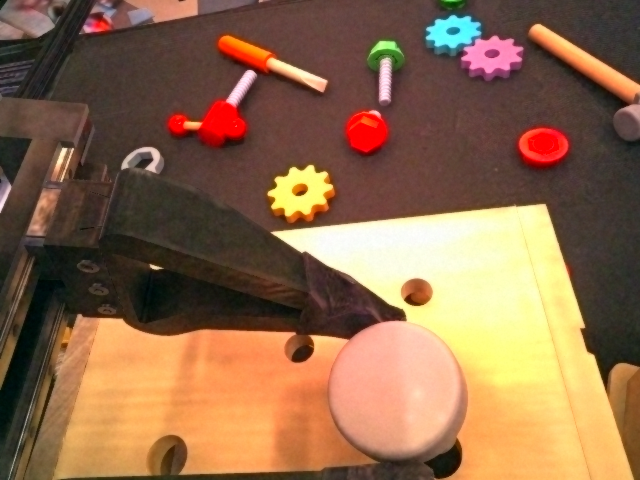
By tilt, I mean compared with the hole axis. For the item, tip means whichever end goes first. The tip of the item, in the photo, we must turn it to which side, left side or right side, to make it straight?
left

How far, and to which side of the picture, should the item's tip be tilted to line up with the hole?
11° to the left

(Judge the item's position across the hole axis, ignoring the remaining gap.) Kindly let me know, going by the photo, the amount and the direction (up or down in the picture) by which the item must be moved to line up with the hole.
Down, 5.4 mm

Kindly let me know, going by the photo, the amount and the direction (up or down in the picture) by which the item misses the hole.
Up, 5.4 mm

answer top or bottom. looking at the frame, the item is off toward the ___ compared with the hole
top
